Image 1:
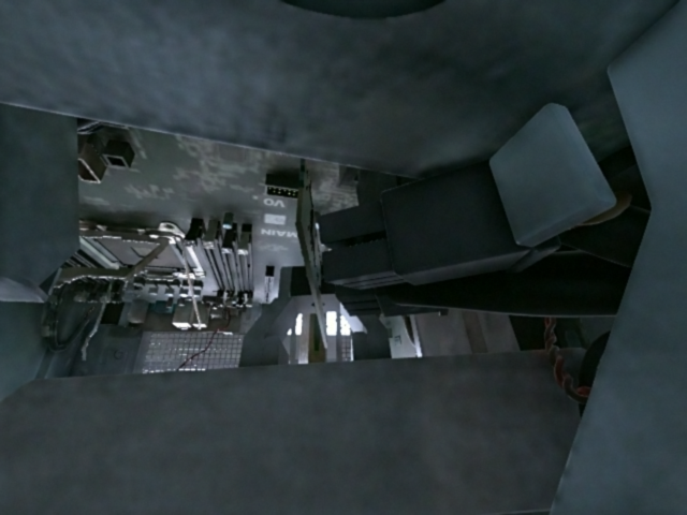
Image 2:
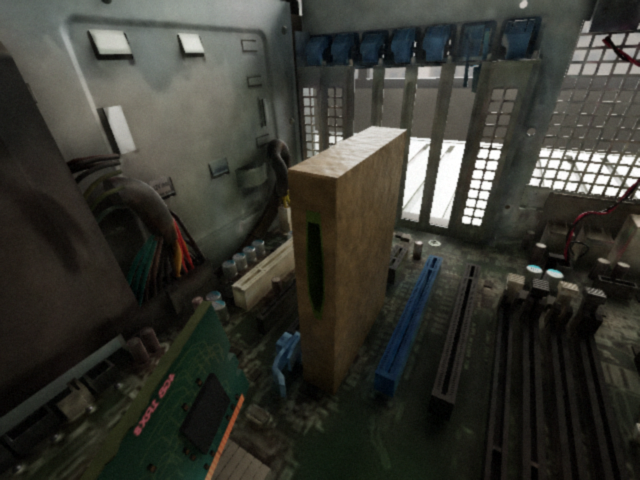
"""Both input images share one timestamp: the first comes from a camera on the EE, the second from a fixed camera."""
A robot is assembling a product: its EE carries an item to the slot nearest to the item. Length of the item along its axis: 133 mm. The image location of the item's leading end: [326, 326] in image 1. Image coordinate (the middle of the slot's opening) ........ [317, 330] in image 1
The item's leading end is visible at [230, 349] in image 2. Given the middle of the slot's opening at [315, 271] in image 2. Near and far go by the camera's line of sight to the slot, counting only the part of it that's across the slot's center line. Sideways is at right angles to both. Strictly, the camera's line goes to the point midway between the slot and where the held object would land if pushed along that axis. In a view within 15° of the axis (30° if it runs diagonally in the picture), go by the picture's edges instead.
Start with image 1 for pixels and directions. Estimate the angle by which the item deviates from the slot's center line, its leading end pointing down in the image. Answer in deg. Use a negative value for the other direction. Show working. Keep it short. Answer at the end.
Leading end at [326, 326]
50 mm back along its center line: [321, 297]
If it were straight, that would be at [346, 308]
The difference has a component of 10.8 px up in the image
At about 1.77 px/mm, that's 10.8 / 1.77 = 6.1 mm
Its rear end leans asin(6.1 / 50) = 7° that way, so its leading end points down in the image
Answer: 7
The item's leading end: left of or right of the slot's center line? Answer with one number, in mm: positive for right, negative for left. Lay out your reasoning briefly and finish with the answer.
Leading end at [326, 326], slot at [317, 330]
Gap along the axis ≈ 33.3 mm
Pushed straight in, it lands at [317, 333]
Its miss has a component of 0.5 px right
Scale that way ≈ 1.21 px/mm
Offset = 0.5 / 1.21 = 0.4 mm
Answer: 0.4
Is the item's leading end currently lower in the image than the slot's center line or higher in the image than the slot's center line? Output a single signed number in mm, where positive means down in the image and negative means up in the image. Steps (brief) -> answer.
Leading end at [326, 326], slot at [317, 330]
Gap along the axis ≈ 33.3 mm
Pushed straight in, it lands at [317, 333]
Its miss has a component of 3.5 px down in the image
Scale that way ≈ 1.25 px/mm
Offset = 3.5 / 1.25 = 2.8 mm
Answer: 2.8
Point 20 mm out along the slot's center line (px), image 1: [322, 325]
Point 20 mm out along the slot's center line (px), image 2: [273, 316]
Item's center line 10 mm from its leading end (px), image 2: [204, 399]
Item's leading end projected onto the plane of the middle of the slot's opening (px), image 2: [313, 263]
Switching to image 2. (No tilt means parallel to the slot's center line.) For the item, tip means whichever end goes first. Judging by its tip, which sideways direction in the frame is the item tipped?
Left
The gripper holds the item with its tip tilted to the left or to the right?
The tip is tilted to the left.
